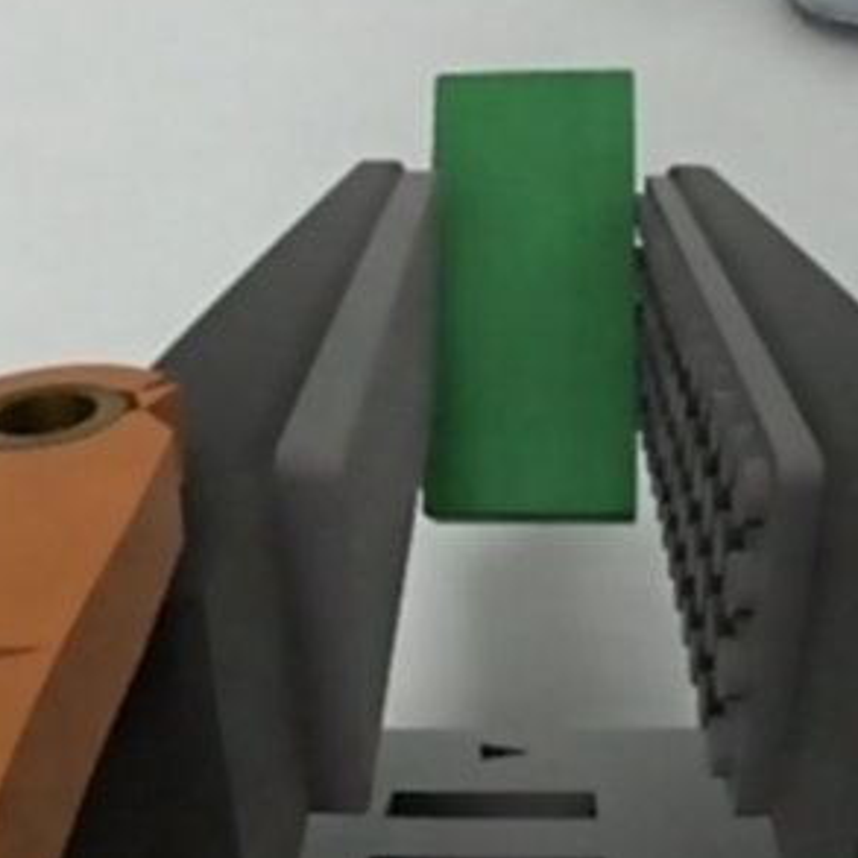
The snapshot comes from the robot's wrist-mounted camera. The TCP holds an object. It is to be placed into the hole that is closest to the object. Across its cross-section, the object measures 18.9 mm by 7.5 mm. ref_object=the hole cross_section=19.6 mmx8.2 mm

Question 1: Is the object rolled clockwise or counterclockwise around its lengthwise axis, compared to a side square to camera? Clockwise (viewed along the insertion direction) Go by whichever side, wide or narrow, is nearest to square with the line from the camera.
clockwise
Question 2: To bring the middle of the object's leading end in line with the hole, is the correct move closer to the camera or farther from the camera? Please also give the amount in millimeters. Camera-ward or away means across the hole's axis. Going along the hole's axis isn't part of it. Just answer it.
farther, 0.1 mm
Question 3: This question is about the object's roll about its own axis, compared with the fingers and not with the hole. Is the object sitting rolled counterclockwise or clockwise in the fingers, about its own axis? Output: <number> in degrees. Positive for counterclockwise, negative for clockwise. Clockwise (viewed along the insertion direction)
-5.7
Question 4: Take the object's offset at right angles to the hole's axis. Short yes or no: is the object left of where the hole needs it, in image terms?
No
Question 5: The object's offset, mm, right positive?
3.8 mm
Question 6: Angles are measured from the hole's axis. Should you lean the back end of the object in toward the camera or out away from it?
toward
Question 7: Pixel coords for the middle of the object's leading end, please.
[531, 521]
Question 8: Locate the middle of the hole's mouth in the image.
[491, 804]
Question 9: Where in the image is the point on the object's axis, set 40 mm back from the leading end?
[536, 107]
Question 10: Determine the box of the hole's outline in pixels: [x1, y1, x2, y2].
[382, 790, 598, 819]
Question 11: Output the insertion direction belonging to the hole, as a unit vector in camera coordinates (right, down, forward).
[0.00, 1.00, 0.10]
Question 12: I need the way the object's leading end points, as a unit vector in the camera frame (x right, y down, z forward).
[-0.01, 1.00, -0.10]
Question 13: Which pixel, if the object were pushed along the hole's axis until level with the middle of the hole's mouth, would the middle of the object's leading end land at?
[531, 805]
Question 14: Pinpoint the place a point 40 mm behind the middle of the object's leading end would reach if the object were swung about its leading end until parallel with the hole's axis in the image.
[530, 80]
